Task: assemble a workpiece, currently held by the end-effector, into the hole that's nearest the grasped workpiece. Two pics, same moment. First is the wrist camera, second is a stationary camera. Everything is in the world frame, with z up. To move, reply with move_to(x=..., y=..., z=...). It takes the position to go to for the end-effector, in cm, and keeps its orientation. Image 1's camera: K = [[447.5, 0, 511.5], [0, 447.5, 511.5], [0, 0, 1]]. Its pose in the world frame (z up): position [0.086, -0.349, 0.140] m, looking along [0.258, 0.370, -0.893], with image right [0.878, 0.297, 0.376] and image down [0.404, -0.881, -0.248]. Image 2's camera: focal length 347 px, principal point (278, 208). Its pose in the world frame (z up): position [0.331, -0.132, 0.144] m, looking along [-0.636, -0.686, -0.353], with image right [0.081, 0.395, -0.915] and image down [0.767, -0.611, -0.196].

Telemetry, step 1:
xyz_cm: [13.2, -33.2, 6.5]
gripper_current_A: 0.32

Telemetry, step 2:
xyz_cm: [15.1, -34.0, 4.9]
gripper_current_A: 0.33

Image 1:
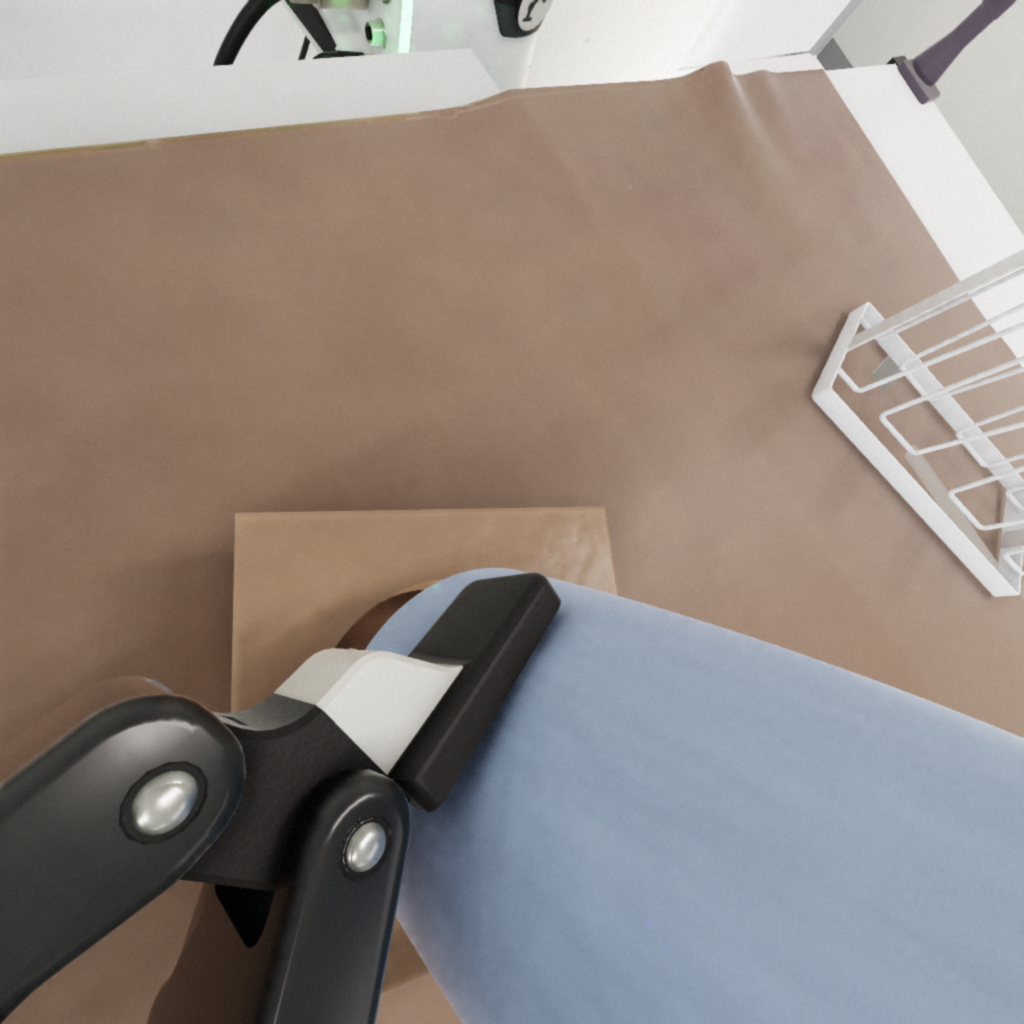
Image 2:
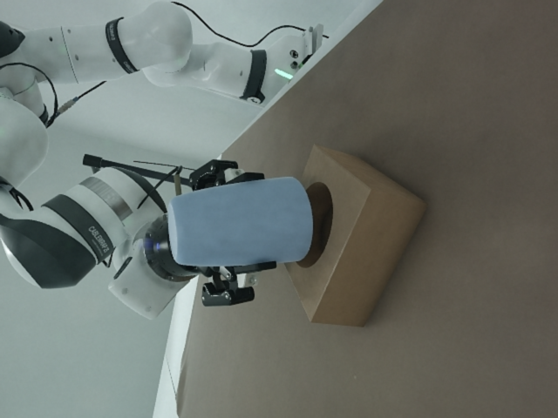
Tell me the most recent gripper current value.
0.33 A
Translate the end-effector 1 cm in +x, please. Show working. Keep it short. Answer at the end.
Now at [15.1, -34.0, 4.9]
Move by [1.0, 0.0, 0.0]
x: 15.1 + 1.0 = 16.1
y: -34.0 + 0.0 = -34.0
z: 4.9 + 0.0 = 4.9
Answer: move_to(x=16.1, y=-34.0, z=4.9)
